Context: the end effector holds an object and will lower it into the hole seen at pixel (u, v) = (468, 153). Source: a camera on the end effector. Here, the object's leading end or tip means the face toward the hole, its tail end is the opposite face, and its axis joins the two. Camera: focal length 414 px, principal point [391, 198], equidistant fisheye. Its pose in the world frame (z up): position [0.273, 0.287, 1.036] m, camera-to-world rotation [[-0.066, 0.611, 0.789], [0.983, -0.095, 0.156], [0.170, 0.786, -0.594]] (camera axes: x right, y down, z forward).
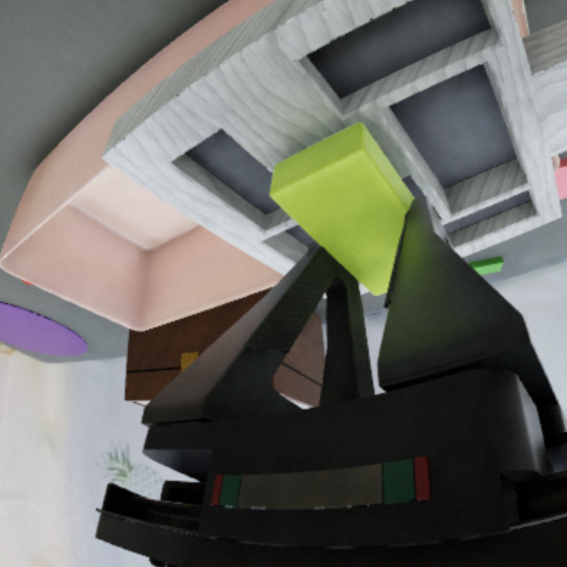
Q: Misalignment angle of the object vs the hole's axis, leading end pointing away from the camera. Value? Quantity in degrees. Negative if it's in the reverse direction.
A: 9
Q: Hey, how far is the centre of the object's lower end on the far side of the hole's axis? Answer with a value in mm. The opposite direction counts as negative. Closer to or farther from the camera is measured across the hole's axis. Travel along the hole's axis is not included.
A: 3.1
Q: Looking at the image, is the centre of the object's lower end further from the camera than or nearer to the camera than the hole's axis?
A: further
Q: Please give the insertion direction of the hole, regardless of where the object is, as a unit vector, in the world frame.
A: [0.00, 0.00, -1.00]
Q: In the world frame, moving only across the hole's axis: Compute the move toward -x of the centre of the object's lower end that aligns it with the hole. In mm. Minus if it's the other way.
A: 12.6
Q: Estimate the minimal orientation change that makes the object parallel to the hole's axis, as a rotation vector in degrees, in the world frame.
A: [-5, 8, 0]
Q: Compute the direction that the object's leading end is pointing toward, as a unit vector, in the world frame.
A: [0.14, 0.09, -0.99]
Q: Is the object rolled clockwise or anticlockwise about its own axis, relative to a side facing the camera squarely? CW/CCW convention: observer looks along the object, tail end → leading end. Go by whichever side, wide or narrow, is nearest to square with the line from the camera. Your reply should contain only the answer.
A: anticlockwise
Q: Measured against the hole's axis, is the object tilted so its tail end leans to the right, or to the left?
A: left
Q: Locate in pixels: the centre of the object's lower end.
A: [367, 206]
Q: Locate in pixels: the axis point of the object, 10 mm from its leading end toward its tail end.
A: [369, 231]
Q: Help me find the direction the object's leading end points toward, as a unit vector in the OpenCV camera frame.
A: [-0.09, -0.70, 0.71]
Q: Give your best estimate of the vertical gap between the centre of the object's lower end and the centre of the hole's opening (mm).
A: 7.3
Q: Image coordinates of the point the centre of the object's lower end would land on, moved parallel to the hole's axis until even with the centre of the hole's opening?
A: [364, 188]
